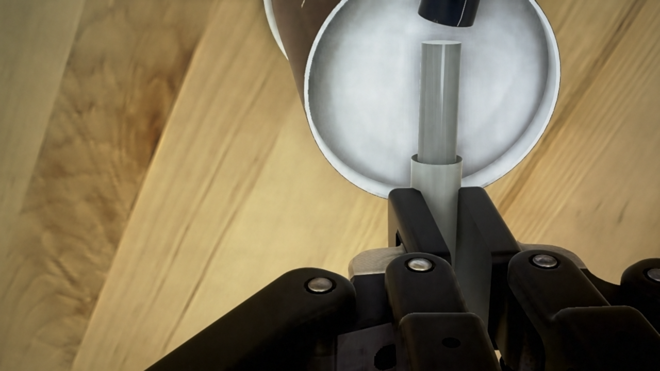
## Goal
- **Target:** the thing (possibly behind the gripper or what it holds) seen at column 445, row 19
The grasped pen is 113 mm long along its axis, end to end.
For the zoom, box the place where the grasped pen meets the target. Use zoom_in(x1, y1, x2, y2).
zoom_in(310, 0, 540, 230)
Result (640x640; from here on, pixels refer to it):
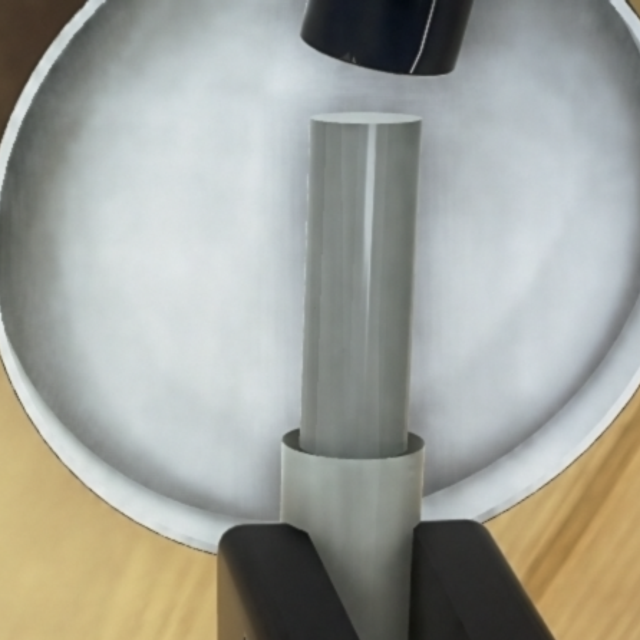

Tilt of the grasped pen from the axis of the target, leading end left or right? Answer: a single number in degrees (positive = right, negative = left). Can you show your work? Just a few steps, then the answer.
Leading end at (365, 117)
30 mm back along its center line: (351, 479)
If it were straight, that would be at (281, 452)
The difference has a component of 73.3 px right
At about 11.79 px/mm, that's 73.3 / 11.79 = 6.2 mm
Its back end leans asin(6.2 / 30) = 12° that way, so its leading end points left
Answer: -12

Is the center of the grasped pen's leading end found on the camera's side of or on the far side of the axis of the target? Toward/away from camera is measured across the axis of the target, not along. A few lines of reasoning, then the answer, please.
Leading end at (365, 117), target at (376, 53)
Gap along the axis ≈ 5.6 mm
Pushed straight in, it lands at (382, 49)
Its miss has a component of 5.3 px away from the camera
Scale that way ≈ 2.74 px/mm
Offset = 5.3 / 2.74 = 1.9 mm
Answer: far side

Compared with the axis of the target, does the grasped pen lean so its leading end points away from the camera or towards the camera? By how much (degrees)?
away, 8°

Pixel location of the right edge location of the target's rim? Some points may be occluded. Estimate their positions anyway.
(442, 68)

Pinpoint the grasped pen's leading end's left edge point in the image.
(309, 117)

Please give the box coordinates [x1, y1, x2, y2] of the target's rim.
[311, 33, 442, 73]

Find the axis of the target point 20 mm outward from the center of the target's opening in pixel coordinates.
(317, 291)

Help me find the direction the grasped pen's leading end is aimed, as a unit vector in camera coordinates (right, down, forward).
[-0.01, -0.96, -0.29]

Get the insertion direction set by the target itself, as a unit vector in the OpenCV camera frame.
[0.17, -0.88, -0.45]
